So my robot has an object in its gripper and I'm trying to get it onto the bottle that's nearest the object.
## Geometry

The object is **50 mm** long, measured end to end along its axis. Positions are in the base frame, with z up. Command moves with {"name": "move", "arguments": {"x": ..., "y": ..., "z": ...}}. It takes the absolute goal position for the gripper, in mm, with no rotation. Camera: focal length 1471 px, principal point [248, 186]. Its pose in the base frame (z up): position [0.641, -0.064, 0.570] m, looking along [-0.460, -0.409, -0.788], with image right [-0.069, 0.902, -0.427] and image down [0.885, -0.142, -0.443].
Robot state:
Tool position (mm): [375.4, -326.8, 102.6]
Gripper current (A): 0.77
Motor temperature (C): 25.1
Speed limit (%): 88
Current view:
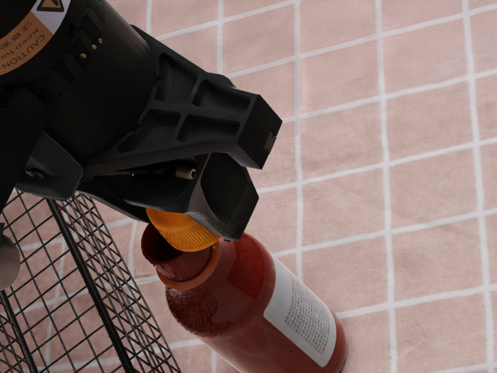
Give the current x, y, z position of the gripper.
[375.4, -326.8, 102.6]
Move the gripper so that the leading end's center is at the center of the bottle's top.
{"name": "move", "arguments": {"x": 380.7, "y": -343.2, "z": 98.7}}
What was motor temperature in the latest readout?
25.1 C
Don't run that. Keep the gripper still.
{"name": "move", "arguments": {"x": 375.4, "y": -326.8, "z": 102.6}}
